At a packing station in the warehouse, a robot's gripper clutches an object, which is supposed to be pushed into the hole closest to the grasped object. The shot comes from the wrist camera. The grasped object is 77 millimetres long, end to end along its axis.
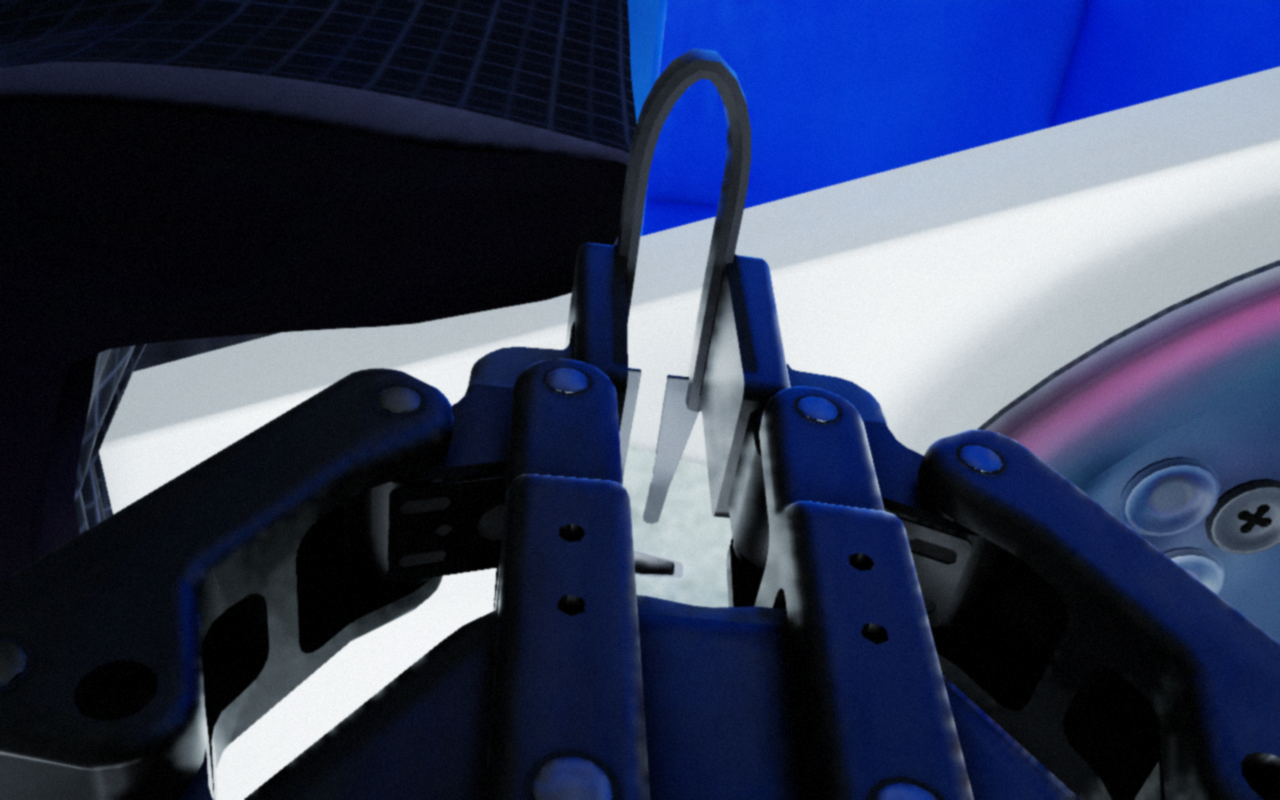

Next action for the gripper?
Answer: Tilt the object's tail end 7 degrees right and 3 degrees towards the camera, pivoting on its leading end. Move the object 1.6 mm right and 1.7 mm away from the camera. Then push it straight in.
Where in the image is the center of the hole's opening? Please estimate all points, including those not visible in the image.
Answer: [626, 560]
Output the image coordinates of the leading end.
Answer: [630, 519]
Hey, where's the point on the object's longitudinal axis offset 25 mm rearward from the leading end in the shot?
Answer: [651, 389]
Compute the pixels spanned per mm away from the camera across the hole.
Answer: 3.8
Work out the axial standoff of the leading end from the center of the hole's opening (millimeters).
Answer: 10.3 mm
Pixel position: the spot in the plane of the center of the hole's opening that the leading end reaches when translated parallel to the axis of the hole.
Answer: [616, 563]
